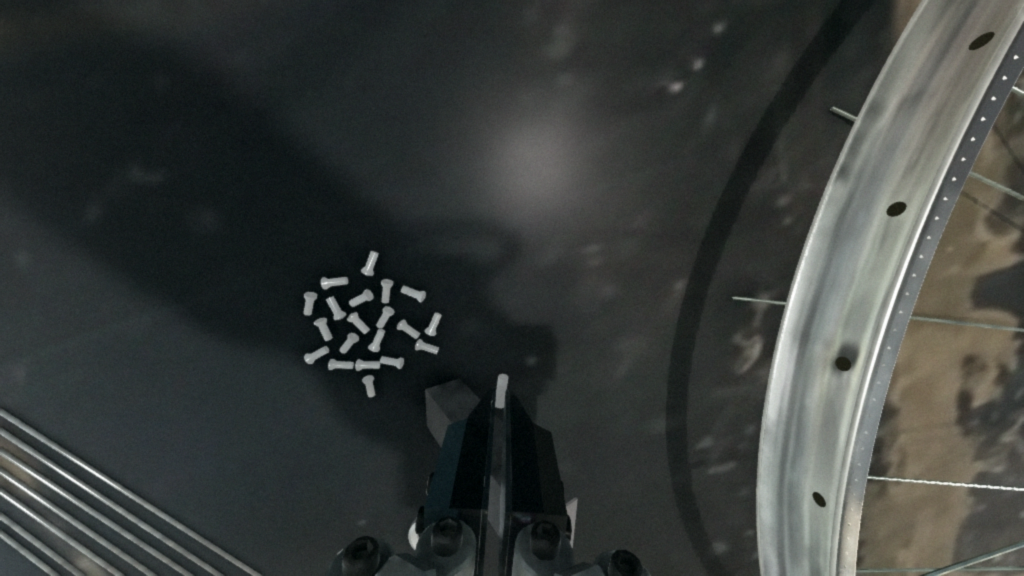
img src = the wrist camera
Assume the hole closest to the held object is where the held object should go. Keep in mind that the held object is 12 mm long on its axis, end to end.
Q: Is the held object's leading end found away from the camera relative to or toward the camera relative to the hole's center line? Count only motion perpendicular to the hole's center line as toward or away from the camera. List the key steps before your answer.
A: Leading end at (499, 404), hole at (504, 457)
Gap along the axis ≈ 25.6 mm
Pushed straight in, it lands at (498, 461)
Its miss has a component of 3.7 px toward the camera
Scale that way ≈ 1.93 px/mm
Offset = 3.7 / 1.93 = 1.9 mm
Answer: Toward
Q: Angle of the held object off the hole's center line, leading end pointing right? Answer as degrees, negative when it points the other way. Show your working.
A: Leading end at (499, 404)
10 mm back along its center line: (502, 382)
If it were straight, that would be at (499, 381)
The difference has a component of 2.7 px right
At about 2.74 px/mm, that's 2.7 / 2.74 = 1.0 mm
Its tail end leans asin(1.0 / 10) = 6° that way, so its leading end points left
Answer: -6
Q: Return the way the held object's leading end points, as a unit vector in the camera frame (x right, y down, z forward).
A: [-0.13, 0.94, 0.32]
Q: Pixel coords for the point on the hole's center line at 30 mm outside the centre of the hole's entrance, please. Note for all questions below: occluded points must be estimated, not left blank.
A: (505, 391)
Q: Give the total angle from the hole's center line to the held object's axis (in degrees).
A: 7°
